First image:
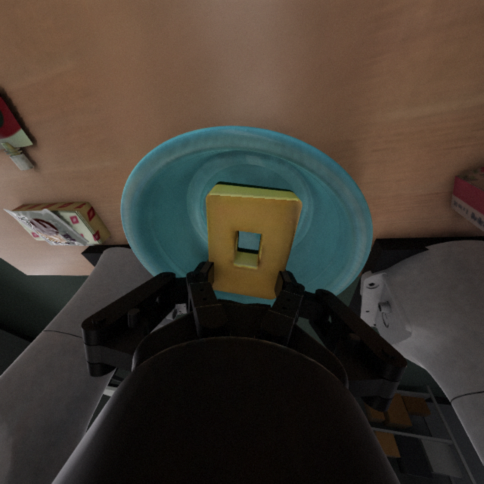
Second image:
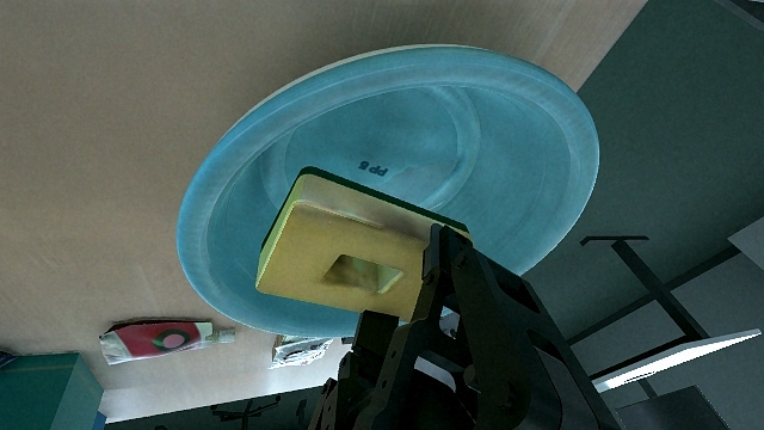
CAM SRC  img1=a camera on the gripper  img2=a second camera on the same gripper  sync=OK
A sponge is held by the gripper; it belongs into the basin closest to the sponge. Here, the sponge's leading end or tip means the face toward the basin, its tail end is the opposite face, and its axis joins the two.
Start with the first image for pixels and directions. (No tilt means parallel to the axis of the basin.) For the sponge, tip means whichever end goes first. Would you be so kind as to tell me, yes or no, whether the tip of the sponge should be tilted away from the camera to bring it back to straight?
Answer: No
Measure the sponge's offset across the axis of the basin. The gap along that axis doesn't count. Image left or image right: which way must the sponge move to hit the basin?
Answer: Image left
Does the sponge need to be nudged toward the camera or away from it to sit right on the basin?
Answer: Away from it
